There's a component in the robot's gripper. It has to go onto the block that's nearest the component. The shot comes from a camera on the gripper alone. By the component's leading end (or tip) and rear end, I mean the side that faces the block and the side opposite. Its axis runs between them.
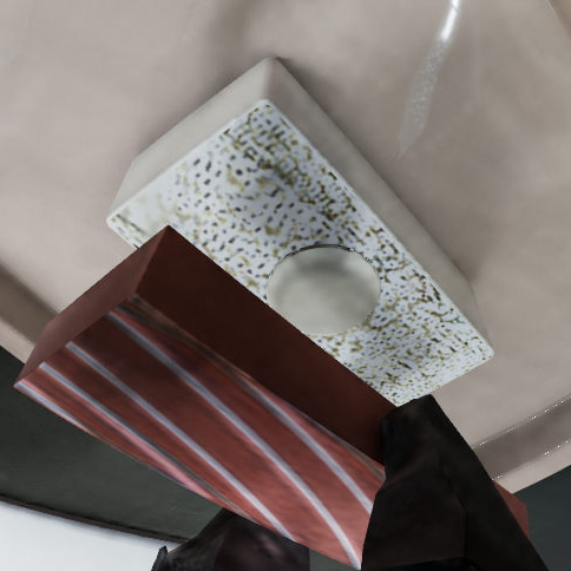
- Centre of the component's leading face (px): [327, 437]
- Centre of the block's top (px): [320, 300]
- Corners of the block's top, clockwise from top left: [102, 225], [267, 90], [498, 360], [354, 433]
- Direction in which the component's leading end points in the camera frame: [0.04, -0.68, 0.73]
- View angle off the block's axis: 40°
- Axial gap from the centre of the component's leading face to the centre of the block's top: 32.2 mm
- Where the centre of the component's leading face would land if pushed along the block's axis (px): [319, 290]
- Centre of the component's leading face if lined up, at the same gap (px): [328, 447]
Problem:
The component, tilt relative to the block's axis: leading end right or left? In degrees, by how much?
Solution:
5° right
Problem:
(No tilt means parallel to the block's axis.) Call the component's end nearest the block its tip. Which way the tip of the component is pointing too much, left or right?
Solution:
It points too much to the right.
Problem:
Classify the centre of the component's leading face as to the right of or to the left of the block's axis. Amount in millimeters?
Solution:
0.0 mm
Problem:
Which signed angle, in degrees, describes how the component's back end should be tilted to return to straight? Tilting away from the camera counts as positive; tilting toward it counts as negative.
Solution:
-5°
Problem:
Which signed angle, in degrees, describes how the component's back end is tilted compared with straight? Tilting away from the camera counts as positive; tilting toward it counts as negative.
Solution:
+5°
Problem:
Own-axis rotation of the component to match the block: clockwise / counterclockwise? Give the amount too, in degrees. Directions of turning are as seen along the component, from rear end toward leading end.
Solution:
3° clockwise
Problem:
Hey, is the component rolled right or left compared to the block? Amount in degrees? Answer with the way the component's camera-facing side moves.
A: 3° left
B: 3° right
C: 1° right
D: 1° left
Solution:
A
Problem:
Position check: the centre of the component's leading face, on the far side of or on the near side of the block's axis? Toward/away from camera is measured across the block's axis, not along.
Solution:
Near side
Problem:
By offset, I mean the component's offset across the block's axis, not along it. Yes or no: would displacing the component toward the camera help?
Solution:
No
